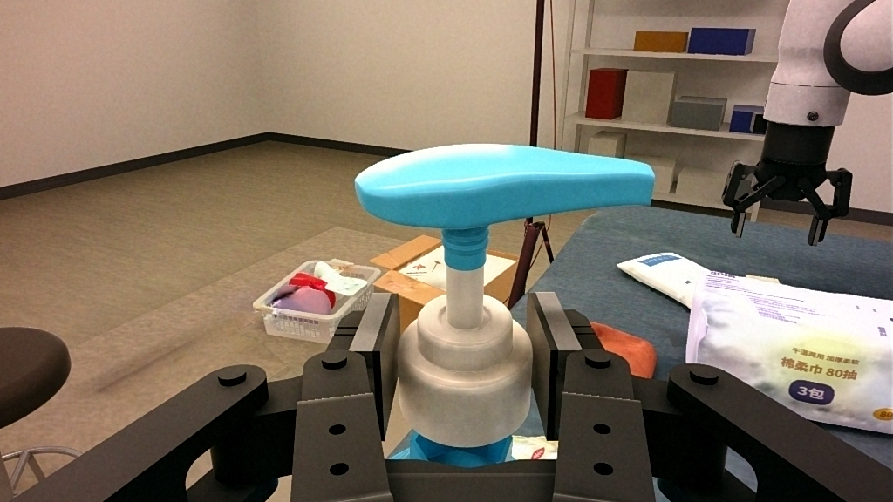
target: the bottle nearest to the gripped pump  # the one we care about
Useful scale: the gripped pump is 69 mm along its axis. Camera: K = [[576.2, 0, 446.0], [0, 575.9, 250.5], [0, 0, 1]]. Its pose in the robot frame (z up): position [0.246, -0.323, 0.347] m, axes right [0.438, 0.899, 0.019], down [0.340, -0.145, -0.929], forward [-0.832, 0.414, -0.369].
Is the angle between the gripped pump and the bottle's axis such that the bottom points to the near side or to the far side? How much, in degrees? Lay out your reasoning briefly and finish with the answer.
If it were straight, the gripped pump would be seen about 54° from end-on
It's seen about 47° from end-on
Its top leans 54 - 47 = 7° to the near side, so its bottom points to the far side
Answer: 7° to the far side

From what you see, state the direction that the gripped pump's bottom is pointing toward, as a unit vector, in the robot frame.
[-0.10, 0.08, -0.99]

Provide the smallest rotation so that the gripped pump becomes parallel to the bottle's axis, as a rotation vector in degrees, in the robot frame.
[-5, -6, 0]

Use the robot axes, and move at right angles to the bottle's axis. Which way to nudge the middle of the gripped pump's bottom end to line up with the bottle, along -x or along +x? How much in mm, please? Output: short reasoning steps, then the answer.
Move right ≈ -0.4 mm, along [0.48, 0.88, 0.00]
Move to the far side ≈ 4.3 mm, along [-0.88, 0.48, 0.00]
x: -0.4 × 0.48 + 4.3 × -0.88 = -4.0 mm
Answer: 4.0 mm -x

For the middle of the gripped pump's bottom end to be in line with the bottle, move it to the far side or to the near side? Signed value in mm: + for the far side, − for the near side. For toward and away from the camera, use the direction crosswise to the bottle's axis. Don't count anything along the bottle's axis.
4.3

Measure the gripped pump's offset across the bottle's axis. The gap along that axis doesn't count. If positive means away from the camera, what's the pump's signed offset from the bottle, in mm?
-4.3 mm
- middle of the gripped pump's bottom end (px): (464, 396)
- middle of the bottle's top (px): (461, 438)
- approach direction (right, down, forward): [-0.02, 0.93, 0.37]
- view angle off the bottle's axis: 50°
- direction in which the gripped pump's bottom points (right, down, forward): [0.01, 0.87, 0.48]
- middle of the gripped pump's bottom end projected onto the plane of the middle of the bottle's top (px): (462, 449)
